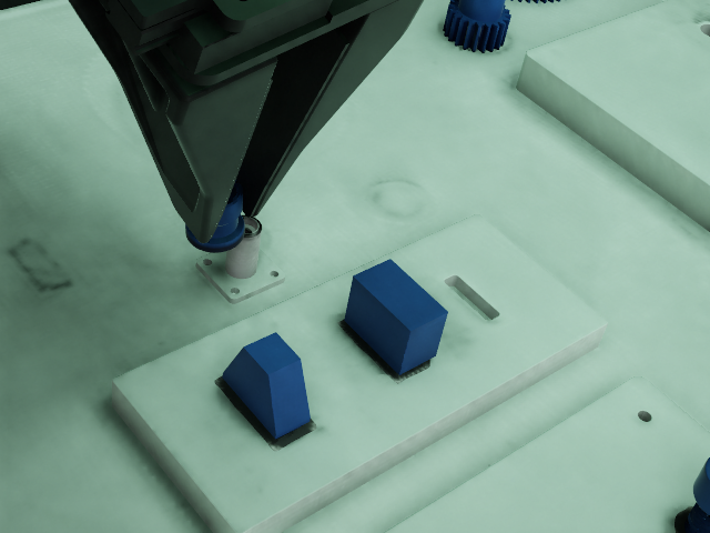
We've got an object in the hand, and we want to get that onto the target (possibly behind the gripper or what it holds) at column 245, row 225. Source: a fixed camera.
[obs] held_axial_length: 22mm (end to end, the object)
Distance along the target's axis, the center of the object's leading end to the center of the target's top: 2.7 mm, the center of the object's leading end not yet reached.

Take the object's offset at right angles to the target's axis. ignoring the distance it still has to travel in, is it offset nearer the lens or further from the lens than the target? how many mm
nearer the lens, 7.1 mm

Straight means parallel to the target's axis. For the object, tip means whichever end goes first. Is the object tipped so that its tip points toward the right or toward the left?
Its tip points toward the right.

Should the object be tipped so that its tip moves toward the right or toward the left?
Its tip should move toward the left.

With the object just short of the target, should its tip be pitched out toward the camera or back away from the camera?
Out toward the camera

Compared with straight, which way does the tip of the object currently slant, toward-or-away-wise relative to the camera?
Away from the camera
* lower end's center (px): [215, 232]
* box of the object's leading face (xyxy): [185, 212, 244, 254]
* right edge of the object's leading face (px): [244, 234]
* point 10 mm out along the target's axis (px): [249, 194]
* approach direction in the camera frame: [-0.15, 0.73, 0.67]
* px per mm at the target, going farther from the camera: 2.6
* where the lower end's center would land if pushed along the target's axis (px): [214, 240]
